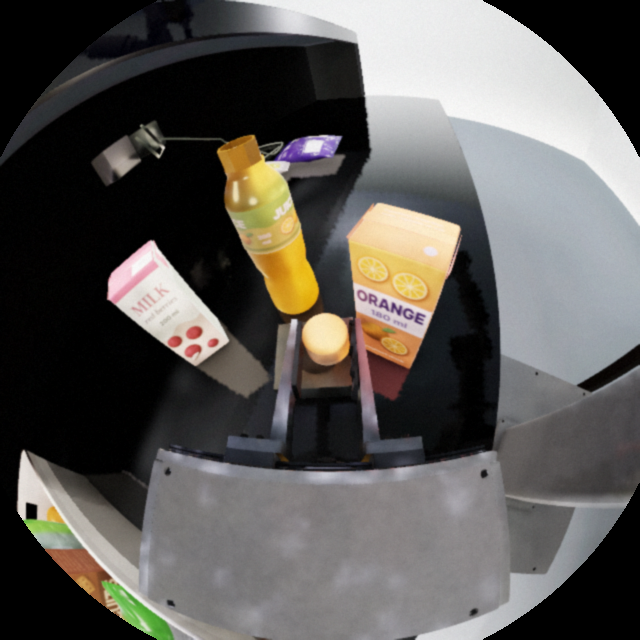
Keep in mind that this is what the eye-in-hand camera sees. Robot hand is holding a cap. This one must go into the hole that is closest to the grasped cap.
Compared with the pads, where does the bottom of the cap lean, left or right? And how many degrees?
Right, 5.9°
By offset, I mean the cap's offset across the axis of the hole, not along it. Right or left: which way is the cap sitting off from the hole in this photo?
right
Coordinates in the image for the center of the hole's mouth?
[317, 352]
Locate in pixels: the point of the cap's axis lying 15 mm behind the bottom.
[325, 335]
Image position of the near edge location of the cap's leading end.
[335, 363]
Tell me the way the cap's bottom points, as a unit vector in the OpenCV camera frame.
[0.16, 0.47, 0.87]
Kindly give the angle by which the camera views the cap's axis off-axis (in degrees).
24.0°
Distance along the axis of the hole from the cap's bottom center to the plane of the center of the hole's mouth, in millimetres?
12.5 mm
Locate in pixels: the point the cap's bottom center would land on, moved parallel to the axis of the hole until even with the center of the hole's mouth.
[330, 351]
